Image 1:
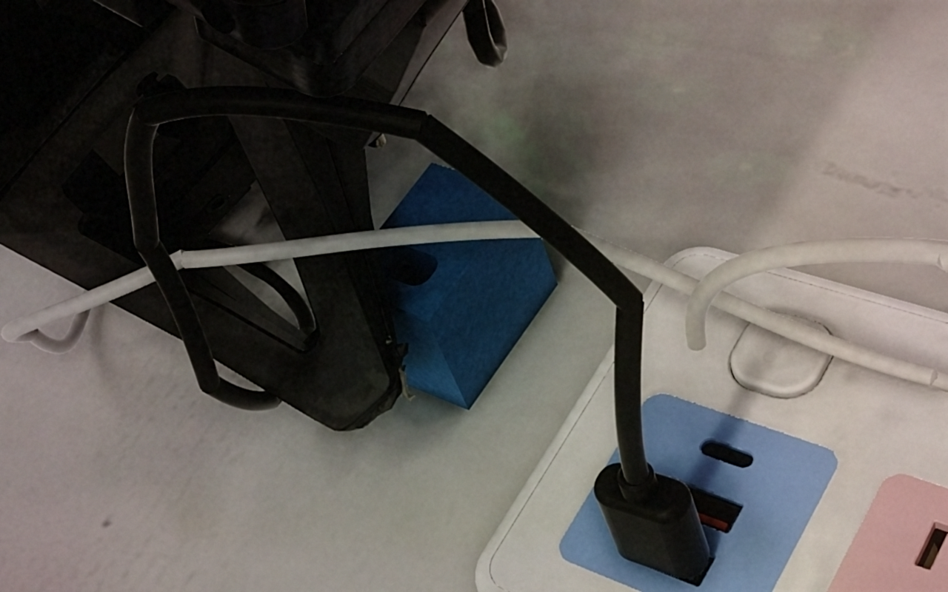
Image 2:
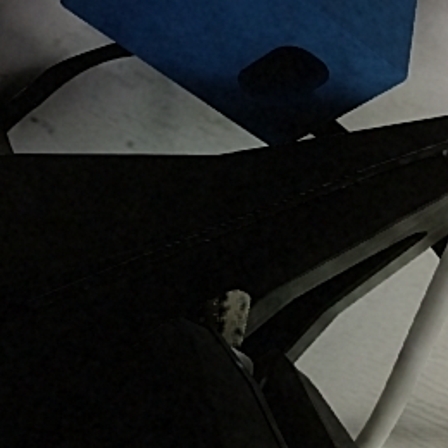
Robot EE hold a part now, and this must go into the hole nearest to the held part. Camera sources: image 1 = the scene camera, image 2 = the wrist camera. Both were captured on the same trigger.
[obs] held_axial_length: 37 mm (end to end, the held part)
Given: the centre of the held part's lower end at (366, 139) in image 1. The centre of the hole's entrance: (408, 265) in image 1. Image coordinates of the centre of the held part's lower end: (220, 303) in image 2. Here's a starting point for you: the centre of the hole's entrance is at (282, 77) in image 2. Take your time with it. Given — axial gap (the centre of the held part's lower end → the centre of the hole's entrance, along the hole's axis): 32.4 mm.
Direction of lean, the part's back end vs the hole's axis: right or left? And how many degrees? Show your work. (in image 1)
Leading end at (366, 139)
10 mm back along its center line: (348, 98)
If it were straight, that would be at (348, 99)
The difference has a component of 0.3 px right
At about 5.88 px/mm, that's 0.3 / 5.88 = 0.1 mm
Its back end leans asin(0.1 / 10) = 1° that way, so its leading end points left
Final answer: 1 degree right

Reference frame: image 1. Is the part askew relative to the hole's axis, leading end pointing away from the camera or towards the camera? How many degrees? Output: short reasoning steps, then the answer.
If it were straight, the part would be seen about 48° from end-on
It's seen about 49° from end-on
Its back end leans 49 - 48 = 1° away from the camera, so its leading end points towards the camera
Final answer: 1 degree towards

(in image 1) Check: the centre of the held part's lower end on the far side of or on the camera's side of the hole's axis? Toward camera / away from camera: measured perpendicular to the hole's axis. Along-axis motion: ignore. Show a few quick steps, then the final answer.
Image 1: leading end at (366, 139), hole at (408, 265)
Image 2: leading end at (220, 303), hole at (282, 77)
Let g be the gap along the axis, d the offset away from image 1's camera, and s the offset to the right in image 1
s ≈ 2.5 mm
In image 1 it looks 23.1 mm out along the axis: 0.69 g + 0.72 d = 23.1
In image 2 it looks -1.7 mm across the axis (right is positive): -0.95 d - 0.32 s = -1.7
Solving: g = 32.5 mm, d = 0.9 mm
Final answer: far side

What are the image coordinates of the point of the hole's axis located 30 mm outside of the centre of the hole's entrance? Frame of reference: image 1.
(359, 158)

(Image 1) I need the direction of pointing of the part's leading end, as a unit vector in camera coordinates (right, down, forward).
[0.26, 0.62, 0.74]

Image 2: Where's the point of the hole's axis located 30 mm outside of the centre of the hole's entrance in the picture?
(238, 297)

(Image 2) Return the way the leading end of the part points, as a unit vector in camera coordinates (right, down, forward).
[0.17, -0.80, 0.57]

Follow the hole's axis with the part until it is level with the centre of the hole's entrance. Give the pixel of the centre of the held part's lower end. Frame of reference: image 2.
(270, 62)

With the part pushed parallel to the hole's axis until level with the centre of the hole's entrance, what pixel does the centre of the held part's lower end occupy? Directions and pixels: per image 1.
(419, 257)

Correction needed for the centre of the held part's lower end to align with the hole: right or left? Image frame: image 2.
right
